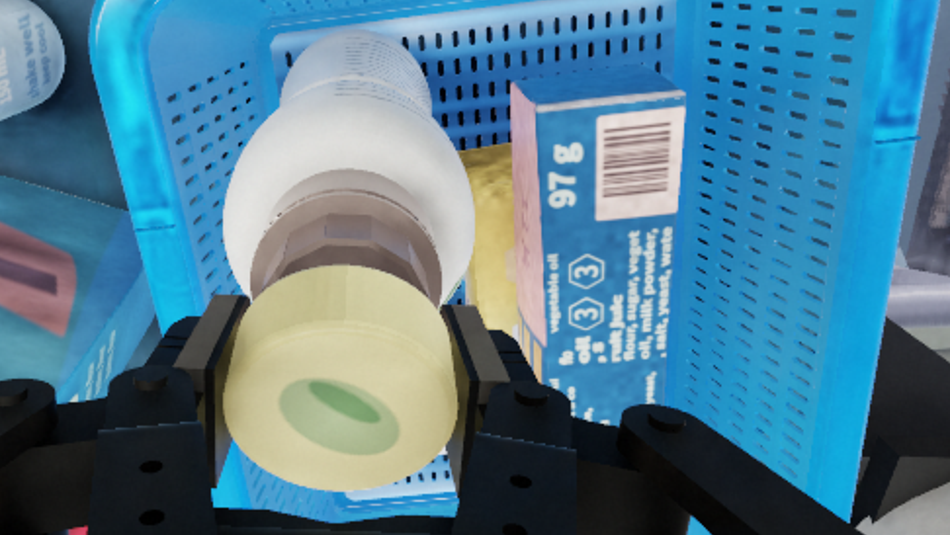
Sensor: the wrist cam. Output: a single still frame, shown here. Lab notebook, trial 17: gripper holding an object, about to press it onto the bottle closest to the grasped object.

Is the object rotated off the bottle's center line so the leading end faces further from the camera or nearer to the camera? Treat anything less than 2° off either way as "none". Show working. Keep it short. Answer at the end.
Leading end at [343, 349]
10 mm back along its center line: [341, 385]
If it were straight, that would be at [341, 377]
The difference has a component of 9.4 px further from the camera
At about 4.82 px/mm, that's 9.4 / 4.82 = 2.0 mm
Its rear end leans asin(2.0 / 10) = 12° that way, so its leading end points nearer to the camera
Answer: Nearer
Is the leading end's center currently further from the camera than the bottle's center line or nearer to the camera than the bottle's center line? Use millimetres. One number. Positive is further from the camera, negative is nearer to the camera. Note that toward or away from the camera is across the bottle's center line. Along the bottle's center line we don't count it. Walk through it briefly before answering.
Leading end at [343, 349], bottle at [344, 317]
Gap along the axis ≈ 9.0 mm
Pushed straight on, it lands at [344, 327]
Its miss has a component of 9.4 px further from the camera
Scale that way ≈ 4.45 px/mm
Offset = 9.4 / 4.45 = 2.1 mm
Answer: 2.1
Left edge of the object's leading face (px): [237, 344]
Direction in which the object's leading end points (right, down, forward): [0.01, -0.58, 0.82]
